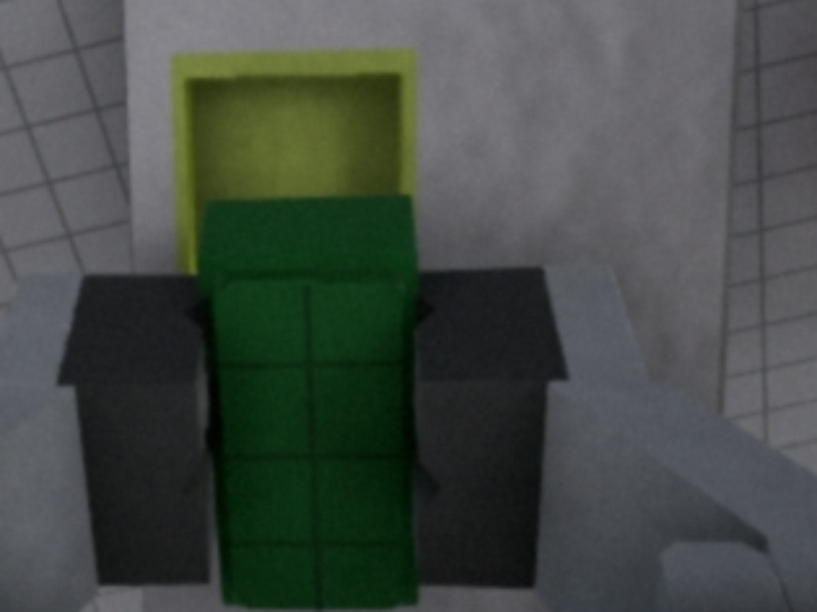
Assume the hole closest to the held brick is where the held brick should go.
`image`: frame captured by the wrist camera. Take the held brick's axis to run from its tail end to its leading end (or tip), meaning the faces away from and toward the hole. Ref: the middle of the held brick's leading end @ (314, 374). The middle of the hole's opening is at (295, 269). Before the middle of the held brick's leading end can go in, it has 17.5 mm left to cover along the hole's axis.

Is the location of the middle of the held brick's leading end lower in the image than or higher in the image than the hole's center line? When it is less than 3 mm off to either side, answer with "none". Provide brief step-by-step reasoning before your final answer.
Leading end at (314, 374), hole at (295, 269)
Gap along the axis ≈ 17.5 mm
Pushed straight in, it lands at (314, 317)
Its miss has a component of 48.3 px down in the image
Scale that way ≈ 10.6 px/mm
Offset = 48.3 / 10.6 = 4.6 mm
Answer: Lower

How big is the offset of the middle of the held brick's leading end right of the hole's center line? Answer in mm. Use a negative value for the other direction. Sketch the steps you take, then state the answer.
Leading end at (314, 374), hole at (295, 269)
Gap along the axis ≈ 17.5 mm
Pushed straight in, it lands at (314, 317)
Its miss has a component of 20.1 px right
Scale that way ≈ 10.98 px/mm
Offset = 20.1 / 10.98 = 1.8 mm
Answer: +1.8

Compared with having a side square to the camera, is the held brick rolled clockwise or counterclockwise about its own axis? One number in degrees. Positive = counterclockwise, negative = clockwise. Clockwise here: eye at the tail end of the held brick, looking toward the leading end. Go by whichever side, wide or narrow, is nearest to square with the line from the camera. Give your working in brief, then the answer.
Across its leading end, its midline runs from (217, 375) to (413, 373)
Square to the camera, that would run from (216, 372) to (413, 376)
So it's rolled about 3° counterclockwise
Answer: +3

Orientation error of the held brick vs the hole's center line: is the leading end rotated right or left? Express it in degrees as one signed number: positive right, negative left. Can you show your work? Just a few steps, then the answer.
Leading end at (314, 374)
10 mm back along its center line: (313, 445)
If it were straight, that would be at (314, 414)
The difference has a component of 0.3 px left
At about 13.43 px/mm, that's 0.3 / 13.43 = 0.0 mm
Its tail end leans asin(0.0 / 10) = 0° that way
Answer: 0

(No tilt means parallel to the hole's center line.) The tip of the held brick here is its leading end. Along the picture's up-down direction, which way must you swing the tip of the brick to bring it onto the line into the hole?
Downward

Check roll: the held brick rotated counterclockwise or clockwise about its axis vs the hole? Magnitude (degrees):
1 degree counterclockwise

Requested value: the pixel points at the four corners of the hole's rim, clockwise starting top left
(184, 77), (403, 72), (402, 453), (194, 452)

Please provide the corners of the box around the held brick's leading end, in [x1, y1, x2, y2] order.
[204, 193, 414, 533]

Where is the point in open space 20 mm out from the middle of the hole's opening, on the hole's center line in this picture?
(292, 327)

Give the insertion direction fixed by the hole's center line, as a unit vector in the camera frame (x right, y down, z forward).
[0.10, -0.21, 0.97]

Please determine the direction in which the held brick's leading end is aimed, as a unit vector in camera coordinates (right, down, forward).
[0.10, -0.45, 0.89]

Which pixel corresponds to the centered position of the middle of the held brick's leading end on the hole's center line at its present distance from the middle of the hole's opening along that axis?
(292, 319)

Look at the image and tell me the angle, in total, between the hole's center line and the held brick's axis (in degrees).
15
